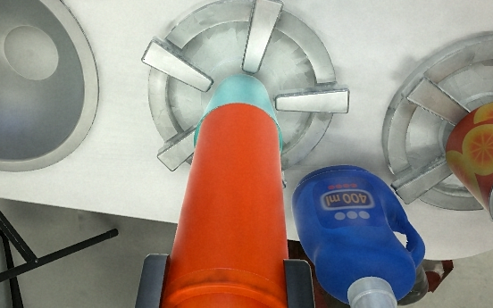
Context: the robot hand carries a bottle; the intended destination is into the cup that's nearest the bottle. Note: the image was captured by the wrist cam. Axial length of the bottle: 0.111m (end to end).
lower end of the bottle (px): (238, 136)
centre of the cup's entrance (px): (237, 144)
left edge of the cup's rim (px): (195, 141)
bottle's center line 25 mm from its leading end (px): (235, 173)
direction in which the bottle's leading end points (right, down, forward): [0.08, -0.56, 0.83]
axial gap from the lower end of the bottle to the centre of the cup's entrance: 33.3 mm
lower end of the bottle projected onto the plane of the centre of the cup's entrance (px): (240, 108)
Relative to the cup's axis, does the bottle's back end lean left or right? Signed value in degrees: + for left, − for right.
0
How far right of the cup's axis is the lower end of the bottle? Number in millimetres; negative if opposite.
0.1
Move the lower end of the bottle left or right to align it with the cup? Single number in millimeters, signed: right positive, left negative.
-0.1
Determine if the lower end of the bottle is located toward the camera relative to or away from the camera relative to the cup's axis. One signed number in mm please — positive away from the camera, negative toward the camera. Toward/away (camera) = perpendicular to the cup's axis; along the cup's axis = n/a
-20.8
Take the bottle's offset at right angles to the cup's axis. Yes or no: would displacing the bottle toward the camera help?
No
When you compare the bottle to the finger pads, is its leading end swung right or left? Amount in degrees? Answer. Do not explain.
right, 1°
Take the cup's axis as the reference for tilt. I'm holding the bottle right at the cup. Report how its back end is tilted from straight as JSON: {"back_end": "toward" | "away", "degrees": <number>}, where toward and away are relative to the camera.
{"back_end": "away", "degrees": 9}
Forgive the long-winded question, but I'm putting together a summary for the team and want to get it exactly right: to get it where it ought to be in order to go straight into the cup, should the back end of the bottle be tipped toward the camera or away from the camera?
Toward
